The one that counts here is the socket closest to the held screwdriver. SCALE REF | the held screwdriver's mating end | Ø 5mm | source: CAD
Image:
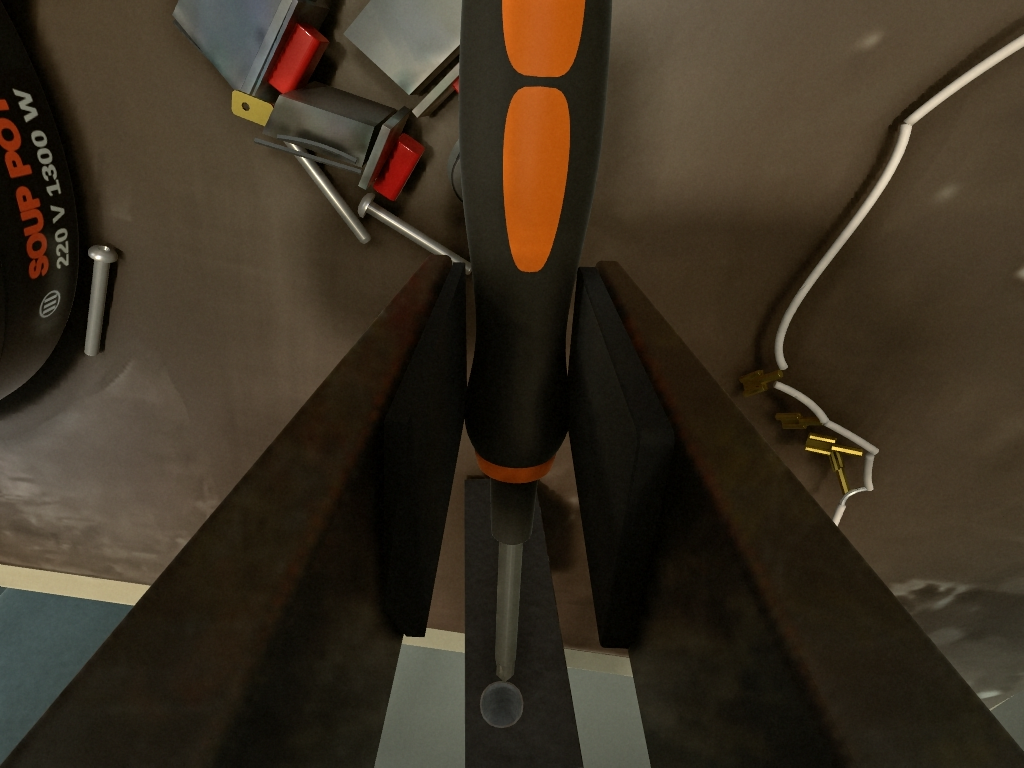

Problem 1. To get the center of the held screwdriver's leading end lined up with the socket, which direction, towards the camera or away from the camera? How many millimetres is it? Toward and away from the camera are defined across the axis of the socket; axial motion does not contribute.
0.1 mm away

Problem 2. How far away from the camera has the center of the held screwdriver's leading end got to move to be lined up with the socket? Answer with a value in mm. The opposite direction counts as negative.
0.1

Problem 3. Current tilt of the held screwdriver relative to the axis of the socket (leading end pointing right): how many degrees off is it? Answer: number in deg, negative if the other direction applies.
0.0

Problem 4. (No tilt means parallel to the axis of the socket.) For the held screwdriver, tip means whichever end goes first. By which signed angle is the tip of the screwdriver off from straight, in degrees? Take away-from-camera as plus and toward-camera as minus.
-8.5°

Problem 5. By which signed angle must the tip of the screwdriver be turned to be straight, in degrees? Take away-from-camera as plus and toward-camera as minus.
+8.5°

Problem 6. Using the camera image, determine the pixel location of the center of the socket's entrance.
[501, 703]

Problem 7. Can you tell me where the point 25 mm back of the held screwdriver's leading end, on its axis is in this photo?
[507, 606]

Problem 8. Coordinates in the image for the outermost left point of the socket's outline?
[481, 702]

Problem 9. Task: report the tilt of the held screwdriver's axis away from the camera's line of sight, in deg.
34.7

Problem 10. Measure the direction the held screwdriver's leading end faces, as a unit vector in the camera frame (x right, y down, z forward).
[-0.04, 0.91, 0.42]

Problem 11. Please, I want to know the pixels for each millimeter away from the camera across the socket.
4.2

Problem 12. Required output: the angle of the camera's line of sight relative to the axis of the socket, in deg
24.3

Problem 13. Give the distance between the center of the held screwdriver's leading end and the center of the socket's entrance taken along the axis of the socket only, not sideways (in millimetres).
12.3

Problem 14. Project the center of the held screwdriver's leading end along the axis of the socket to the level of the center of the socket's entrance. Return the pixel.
[503, 704]
